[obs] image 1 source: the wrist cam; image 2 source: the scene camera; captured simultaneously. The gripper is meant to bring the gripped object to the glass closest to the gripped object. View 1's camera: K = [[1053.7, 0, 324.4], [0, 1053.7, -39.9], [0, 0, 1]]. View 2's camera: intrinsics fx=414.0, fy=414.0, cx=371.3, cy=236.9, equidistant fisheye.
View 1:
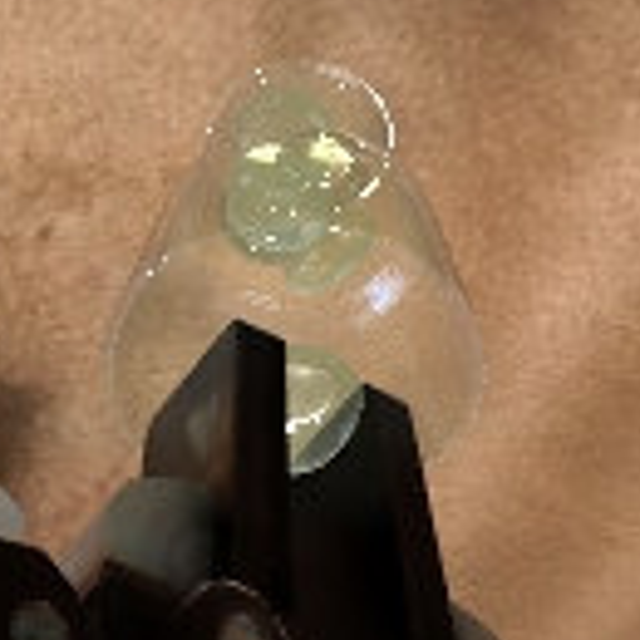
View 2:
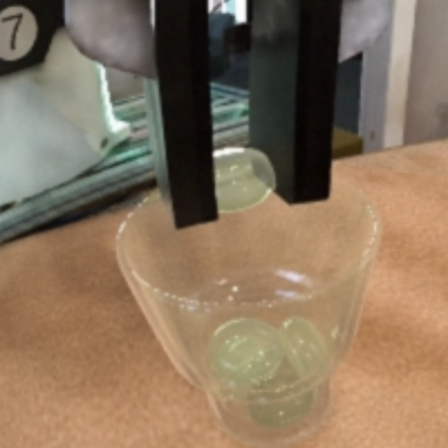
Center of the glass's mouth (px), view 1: (294, 379)
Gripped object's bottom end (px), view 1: (290, 390)
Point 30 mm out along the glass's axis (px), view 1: (289, 591)
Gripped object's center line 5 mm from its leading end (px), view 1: (290, 418)
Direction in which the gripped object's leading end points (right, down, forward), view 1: [-0.03, -0.33, 0.94]
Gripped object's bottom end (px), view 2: (233, 196)
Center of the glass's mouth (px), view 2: (246, 217)
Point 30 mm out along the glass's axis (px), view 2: (238, 57)
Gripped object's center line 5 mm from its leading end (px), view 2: (230, 171)
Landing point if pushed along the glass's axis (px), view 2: (235, 215)
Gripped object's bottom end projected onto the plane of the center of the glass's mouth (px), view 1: (290, 366)
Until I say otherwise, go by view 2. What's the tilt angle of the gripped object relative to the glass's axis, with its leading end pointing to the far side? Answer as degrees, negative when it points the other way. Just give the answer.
-4
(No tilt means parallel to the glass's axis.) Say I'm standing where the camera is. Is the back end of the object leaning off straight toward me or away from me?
Away
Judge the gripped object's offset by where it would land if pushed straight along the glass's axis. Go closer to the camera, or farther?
Closer.
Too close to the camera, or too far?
Too far.
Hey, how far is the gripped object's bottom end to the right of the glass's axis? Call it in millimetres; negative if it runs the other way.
-2.2
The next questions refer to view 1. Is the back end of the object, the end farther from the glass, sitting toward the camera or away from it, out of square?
Toward the camera
